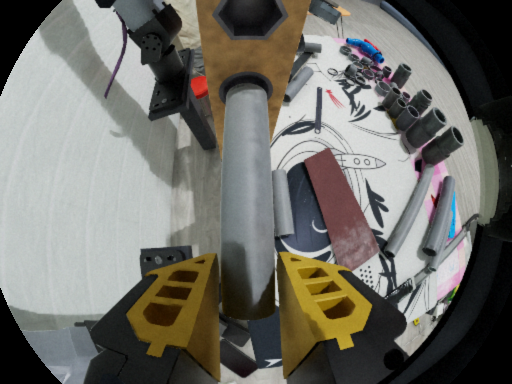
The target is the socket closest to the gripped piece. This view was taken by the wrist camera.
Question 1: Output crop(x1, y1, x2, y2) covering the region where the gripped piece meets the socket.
crop(130, 10, 370, 250)
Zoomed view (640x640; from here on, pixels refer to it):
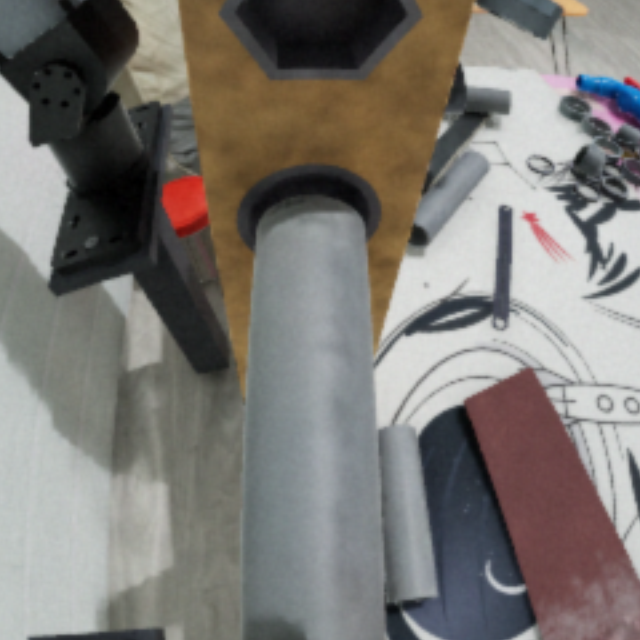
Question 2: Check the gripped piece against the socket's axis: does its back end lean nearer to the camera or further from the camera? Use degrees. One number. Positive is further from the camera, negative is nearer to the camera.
1
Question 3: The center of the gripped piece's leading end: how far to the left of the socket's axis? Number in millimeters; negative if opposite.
-0.1
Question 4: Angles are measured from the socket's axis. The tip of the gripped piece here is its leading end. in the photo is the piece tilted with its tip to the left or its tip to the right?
right
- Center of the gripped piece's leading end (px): [311, 232]
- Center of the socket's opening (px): [309, 219]
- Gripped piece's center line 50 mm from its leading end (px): [310, 417]
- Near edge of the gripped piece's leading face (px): [306, 194]
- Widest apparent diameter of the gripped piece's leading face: 108 px
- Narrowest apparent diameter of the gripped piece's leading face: 71 px
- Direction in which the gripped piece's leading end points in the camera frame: [-0.02, -0.97, 0.25]
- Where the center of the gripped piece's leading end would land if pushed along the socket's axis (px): [309, 219]
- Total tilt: 5 degrees
